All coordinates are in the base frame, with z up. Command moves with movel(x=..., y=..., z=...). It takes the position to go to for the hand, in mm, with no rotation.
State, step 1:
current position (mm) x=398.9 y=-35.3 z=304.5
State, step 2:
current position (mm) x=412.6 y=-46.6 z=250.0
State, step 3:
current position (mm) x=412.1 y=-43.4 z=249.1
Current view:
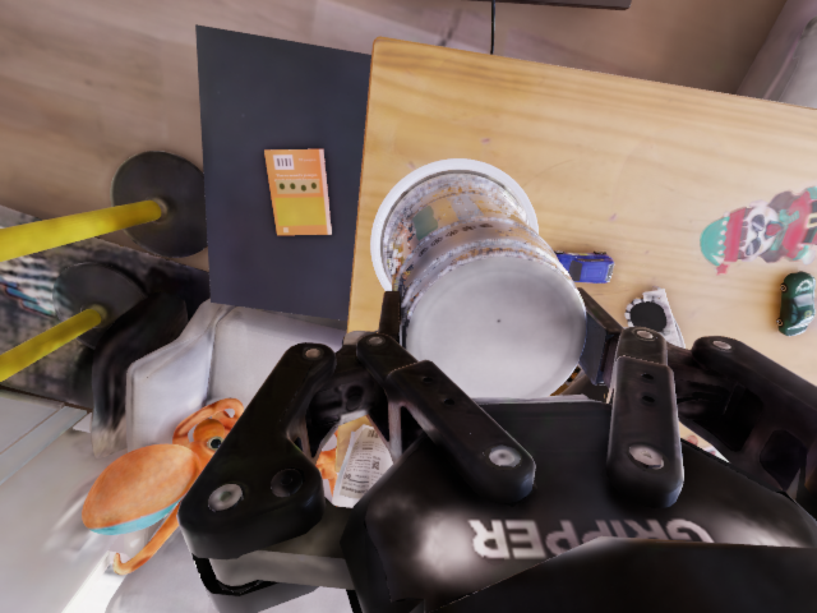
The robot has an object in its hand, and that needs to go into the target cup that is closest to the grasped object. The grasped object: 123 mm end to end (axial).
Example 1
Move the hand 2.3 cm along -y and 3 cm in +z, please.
movel(x=412.1, y=-66.4, z=279.1)
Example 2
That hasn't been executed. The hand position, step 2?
x=412.6 y=-46.6 z=250.0
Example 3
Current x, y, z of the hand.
x=412.1 y=-43.4 z=249.1
